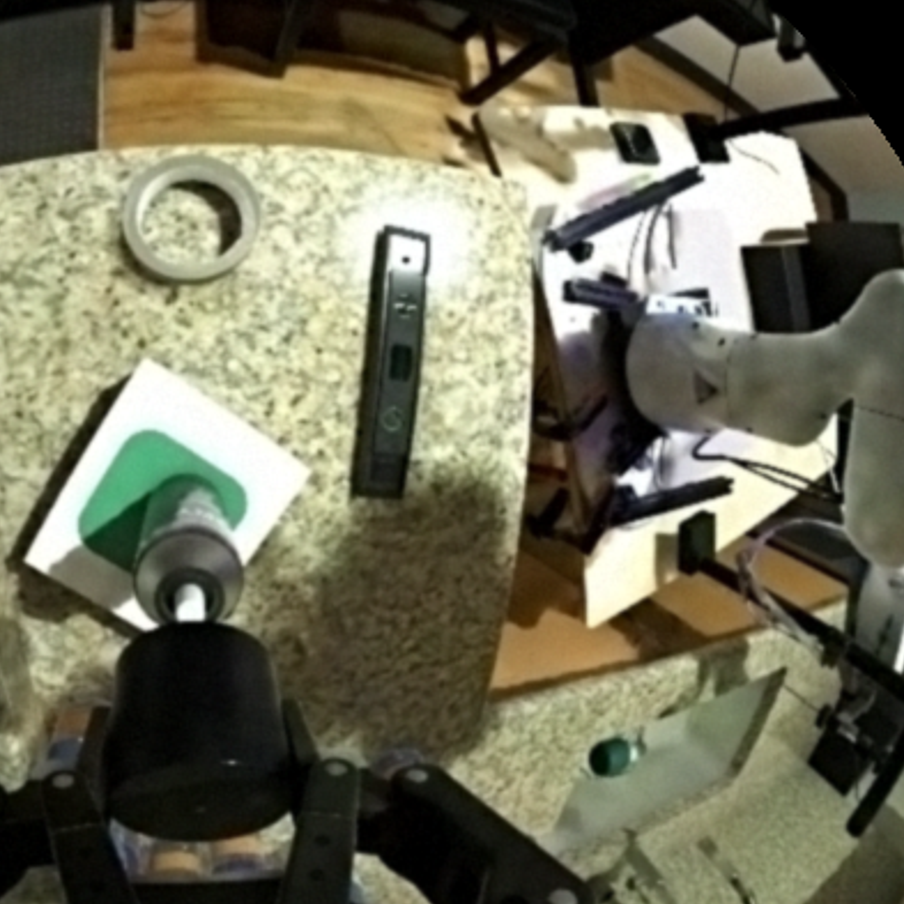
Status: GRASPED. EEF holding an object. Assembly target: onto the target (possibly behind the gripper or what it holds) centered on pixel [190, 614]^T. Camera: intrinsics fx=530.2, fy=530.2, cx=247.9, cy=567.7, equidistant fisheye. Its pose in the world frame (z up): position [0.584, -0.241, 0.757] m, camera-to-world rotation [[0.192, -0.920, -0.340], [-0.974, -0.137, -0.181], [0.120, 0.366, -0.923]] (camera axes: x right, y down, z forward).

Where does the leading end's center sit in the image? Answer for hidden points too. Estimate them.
[194, 676]
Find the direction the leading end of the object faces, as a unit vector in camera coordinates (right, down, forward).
[-0.09, -0.63, 0.77]
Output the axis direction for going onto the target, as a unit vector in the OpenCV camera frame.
[-0.12, -0.37, 0.92]
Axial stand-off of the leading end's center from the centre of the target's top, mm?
44 mm
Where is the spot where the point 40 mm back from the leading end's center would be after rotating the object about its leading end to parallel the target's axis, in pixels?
[200, 760]
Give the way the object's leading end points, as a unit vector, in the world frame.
[0.29, 0.04, -0.96]
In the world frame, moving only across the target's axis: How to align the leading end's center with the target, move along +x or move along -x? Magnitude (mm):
0 mm
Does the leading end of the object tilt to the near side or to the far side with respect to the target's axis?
near side
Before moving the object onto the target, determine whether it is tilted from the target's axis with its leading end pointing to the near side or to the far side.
near side
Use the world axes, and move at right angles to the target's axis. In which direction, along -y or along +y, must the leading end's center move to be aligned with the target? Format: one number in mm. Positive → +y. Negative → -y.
0
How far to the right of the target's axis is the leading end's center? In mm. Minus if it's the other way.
0
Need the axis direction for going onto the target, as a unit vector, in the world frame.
[0.00, 0.00, -1.00]
